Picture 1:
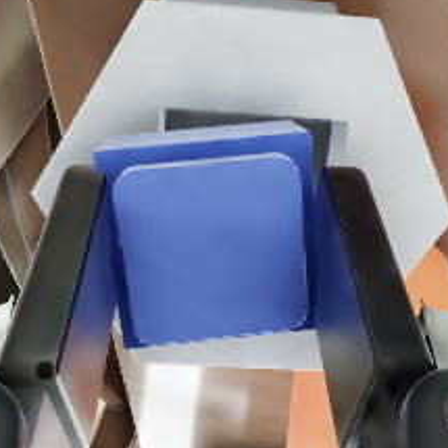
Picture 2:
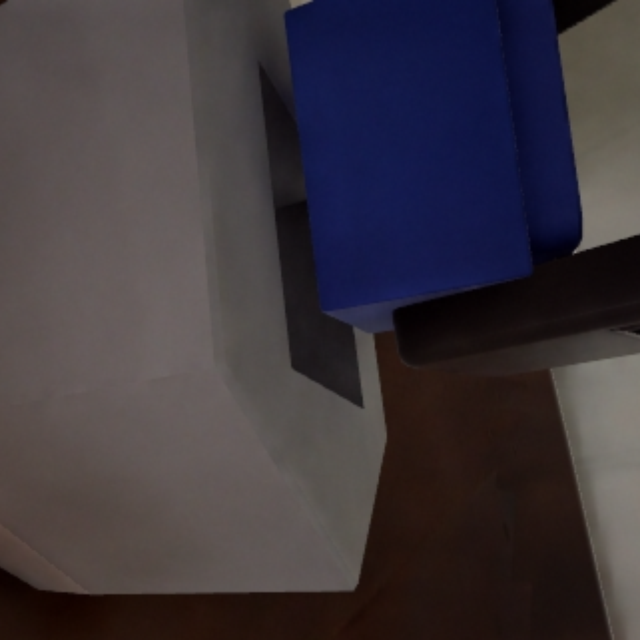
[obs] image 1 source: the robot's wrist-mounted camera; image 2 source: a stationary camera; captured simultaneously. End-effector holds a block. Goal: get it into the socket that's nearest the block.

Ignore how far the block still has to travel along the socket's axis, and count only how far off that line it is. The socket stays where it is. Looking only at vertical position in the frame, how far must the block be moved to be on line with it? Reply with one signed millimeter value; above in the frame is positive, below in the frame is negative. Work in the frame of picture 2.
-6.6 mm
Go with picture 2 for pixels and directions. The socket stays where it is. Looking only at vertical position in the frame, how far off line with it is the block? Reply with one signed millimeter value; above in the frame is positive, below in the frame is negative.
+6.6 mm
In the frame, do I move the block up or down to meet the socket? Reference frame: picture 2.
down
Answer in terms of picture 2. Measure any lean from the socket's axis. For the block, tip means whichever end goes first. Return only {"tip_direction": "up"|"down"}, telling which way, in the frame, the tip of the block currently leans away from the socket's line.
{"tip_direction": "up"}
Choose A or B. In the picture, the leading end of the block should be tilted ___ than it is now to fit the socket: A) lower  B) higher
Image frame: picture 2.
A
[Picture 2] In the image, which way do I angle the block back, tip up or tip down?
Tip down
